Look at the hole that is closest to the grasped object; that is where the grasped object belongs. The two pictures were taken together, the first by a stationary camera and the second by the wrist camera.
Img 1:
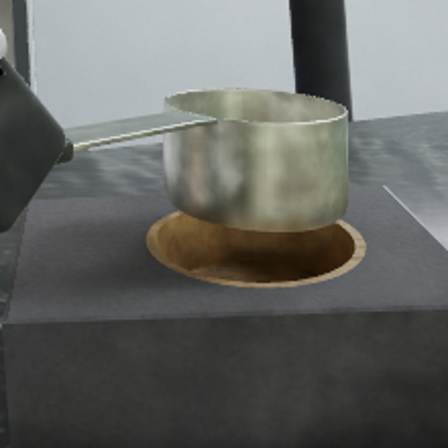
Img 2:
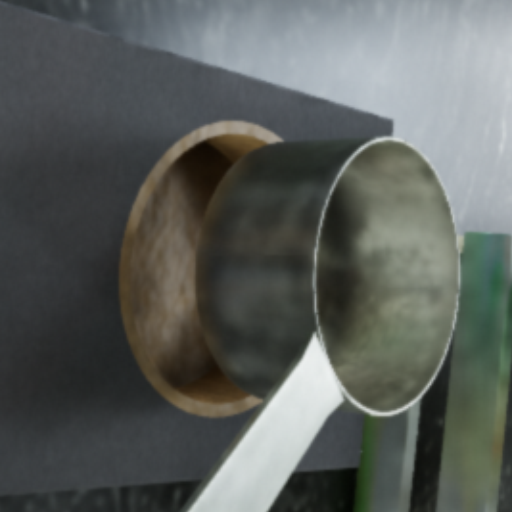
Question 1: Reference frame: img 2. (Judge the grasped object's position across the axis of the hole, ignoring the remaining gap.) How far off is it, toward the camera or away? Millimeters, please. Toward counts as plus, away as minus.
-0.9 mm

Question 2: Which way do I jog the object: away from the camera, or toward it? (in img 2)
toward

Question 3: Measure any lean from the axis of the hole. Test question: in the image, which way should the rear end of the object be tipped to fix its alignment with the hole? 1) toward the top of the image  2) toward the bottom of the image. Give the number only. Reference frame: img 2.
2
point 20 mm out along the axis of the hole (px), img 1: (246, 154)
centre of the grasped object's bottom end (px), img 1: (253, 206)
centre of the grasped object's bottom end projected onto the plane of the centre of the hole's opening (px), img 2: (237, 266)
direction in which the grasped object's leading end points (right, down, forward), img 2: [-0.79, 0.04, 0.61]
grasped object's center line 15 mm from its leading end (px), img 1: (253, 141)
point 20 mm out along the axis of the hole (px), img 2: (323, 277)
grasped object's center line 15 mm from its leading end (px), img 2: (345, 272)
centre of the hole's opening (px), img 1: (252, 239)
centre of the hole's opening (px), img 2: (233, 267)
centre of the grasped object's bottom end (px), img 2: (270, 269)

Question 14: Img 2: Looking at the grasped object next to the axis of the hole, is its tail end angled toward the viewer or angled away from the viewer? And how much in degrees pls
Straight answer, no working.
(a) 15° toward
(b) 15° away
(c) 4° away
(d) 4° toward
c

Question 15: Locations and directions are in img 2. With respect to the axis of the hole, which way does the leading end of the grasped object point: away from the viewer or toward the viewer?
toward
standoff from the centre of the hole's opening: 7.6 mm
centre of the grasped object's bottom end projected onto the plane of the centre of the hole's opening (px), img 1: (256, 238)

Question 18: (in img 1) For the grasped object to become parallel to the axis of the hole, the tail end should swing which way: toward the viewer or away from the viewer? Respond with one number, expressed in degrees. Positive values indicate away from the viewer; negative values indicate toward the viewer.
-4
